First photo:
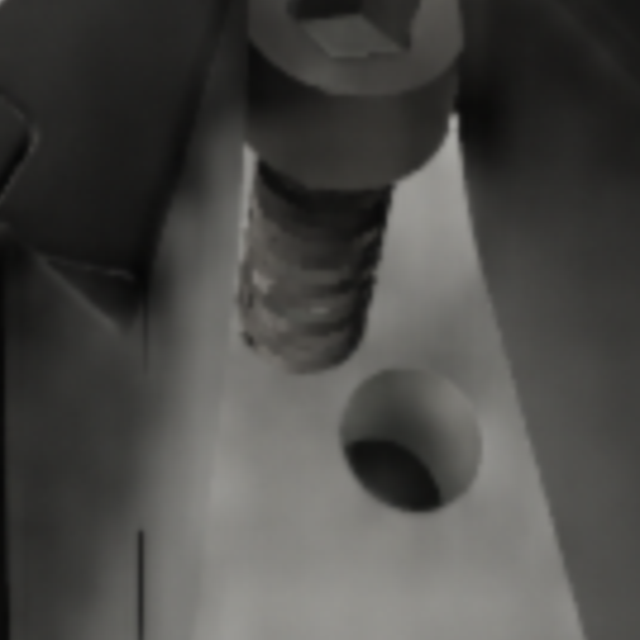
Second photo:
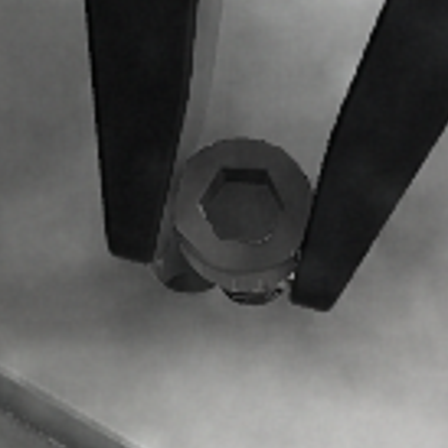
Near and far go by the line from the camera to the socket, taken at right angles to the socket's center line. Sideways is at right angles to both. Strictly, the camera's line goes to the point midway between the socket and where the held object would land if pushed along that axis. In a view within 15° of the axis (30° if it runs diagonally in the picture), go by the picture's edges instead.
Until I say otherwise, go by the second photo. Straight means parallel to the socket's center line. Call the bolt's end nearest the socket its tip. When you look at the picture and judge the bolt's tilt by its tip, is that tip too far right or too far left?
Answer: The tip is too far right.

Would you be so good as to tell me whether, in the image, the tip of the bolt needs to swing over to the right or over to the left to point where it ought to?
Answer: It needs to swing 3° over to the left.

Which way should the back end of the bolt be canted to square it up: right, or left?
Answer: It should be canted right.

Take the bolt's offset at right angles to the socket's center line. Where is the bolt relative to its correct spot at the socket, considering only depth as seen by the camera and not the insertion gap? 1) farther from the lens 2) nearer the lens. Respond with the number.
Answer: 2

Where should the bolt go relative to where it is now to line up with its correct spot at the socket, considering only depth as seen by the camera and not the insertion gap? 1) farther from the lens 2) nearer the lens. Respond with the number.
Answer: 1

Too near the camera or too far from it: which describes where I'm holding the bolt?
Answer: Too near the camera.

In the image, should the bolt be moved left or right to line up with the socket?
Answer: Left

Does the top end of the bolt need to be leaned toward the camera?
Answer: No
